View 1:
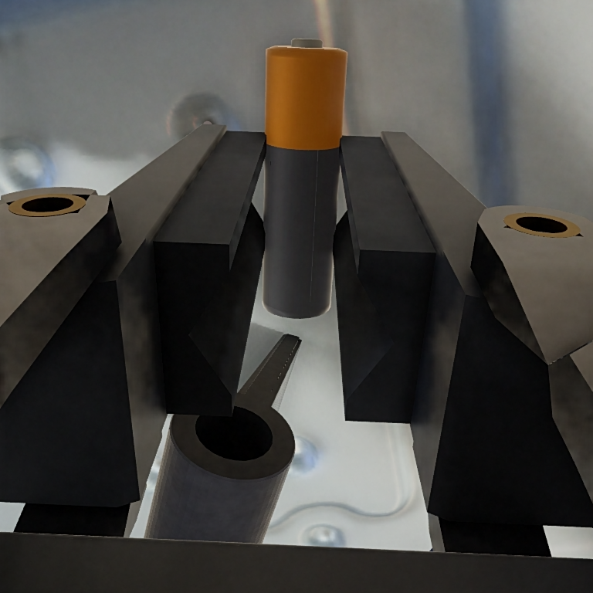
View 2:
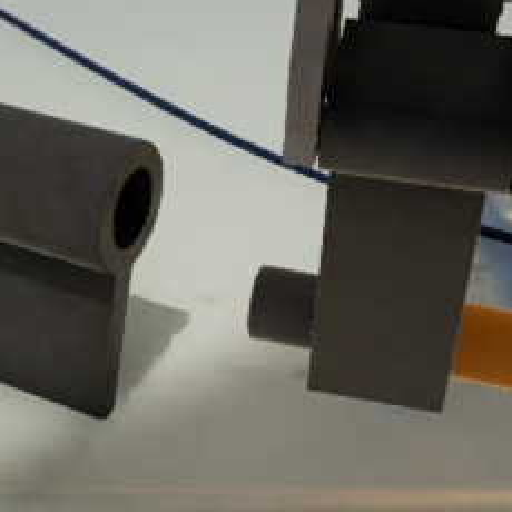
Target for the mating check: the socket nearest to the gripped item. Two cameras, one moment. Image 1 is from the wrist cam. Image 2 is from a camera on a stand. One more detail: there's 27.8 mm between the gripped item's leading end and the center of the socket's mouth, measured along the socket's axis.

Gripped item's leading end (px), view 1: (296, 307)
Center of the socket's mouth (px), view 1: (234, 431)
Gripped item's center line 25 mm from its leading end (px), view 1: (301, 187)
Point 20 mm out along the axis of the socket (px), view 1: (257, 355)
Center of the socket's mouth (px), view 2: (133, 208)
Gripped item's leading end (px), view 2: (251, 300)
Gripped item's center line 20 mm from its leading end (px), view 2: (359, 320)
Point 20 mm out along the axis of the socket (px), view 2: (227, 235)
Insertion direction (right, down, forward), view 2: [-0.88, -0.23, 0.41]
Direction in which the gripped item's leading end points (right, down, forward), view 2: [-0.97, -0.16, 0.19]
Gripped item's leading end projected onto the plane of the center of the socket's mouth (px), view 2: (120, 260)
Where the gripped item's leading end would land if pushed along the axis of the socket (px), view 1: (263, 411)
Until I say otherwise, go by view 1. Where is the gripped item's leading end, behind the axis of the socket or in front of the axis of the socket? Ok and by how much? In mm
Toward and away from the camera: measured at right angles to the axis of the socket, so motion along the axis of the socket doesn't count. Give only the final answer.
9.4 mm behind
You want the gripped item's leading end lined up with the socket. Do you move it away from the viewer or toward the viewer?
Toward
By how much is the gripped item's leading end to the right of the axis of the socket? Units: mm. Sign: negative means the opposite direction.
4.7
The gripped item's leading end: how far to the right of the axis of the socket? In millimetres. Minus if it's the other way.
4.7
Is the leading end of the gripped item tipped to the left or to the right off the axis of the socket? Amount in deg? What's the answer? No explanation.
14° right
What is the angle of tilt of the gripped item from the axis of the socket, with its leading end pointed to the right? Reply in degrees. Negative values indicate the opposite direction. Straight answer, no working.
14
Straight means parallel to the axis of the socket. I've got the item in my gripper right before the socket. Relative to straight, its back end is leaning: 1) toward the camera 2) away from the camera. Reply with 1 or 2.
2
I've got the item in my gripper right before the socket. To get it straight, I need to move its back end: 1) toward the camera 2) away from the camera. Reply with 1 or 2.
1
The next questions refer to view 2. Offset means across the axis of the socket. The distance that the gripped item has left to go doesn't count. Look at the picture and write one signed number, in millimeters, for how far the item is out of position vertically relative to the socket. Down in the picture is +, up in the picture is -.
+10.4 mm
